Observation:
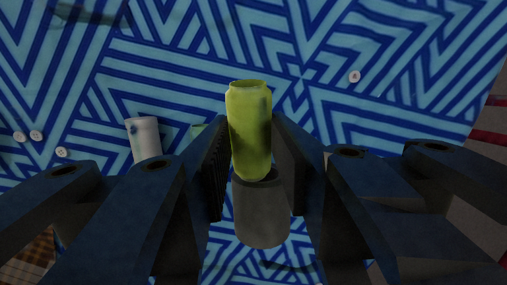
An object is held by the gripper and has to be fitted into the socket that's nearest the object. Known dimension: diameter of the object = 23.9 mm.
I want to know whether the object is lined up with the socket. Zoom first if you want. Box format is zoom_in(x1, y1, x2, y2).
zoom_in(160, 60, 350, 250)
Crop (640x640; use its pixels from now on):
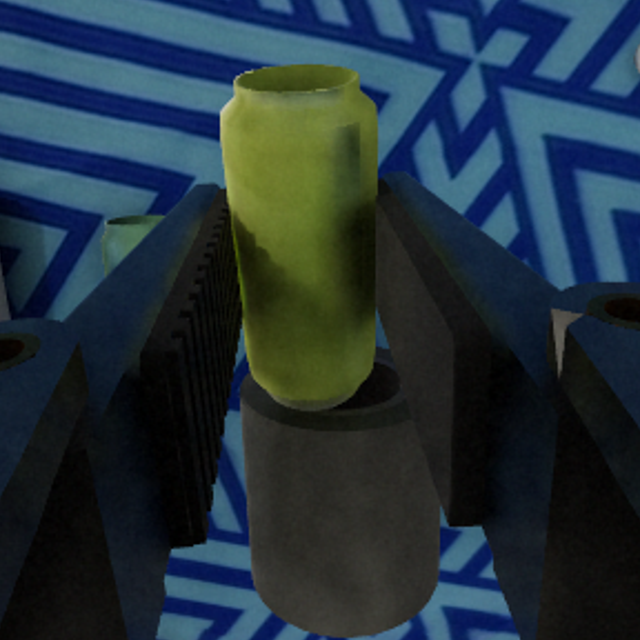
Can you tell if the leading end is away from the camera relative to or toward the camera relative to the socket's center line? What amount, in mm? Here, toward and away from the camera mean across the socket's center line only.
7.1 mm toward
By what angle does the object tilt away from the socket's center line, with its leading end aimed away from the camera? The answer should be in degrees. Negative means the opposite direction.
+15
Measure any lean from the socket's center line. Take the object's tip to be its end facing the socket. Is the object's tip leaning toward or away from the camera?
It's leaning away from the camera.
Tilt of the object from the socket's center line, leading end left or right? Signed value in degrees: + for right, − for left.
+1
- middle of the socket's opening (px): (340, 381)
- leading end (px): (312, 377)
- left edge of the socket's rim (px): (280, 382)
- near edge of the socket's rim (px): (343, 410)
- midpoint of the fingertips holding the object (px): (304, 240)
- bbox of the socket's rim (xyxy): [280, 357, 401, 409]
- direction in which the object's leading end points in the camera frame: [0.04, 0.86, 0.51]
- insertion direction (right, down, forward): [0.03, 0.96, 0.27]
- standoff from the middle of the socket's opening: 4.3 mm
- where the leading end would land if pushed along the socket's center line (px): (313, 397)
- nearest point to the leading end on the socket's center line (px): (340, 362)
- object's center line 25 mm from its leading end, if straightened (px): (308, 250)
